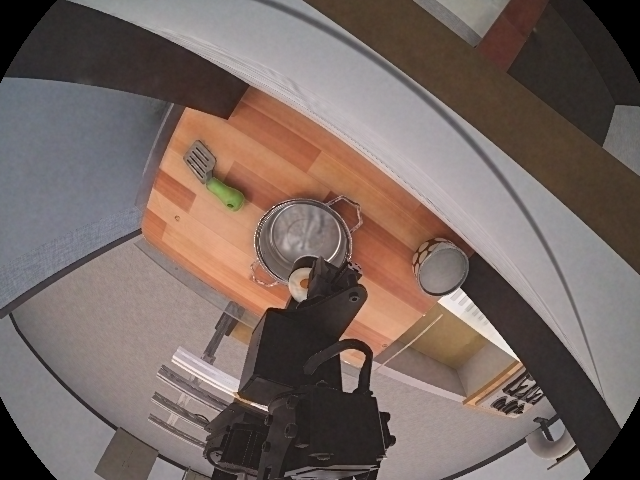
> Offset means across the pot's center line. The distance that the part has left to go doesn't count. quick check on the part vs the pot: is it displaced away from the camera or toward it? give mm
away from the camera, 2.2 mm

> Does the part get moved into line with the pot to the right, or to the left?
left

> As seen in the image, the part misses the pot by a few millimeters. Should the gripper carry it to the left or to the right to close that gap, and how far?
To the left, 16.1 mm

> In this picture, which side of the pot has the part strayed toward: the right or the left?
It has strayed toward the right.
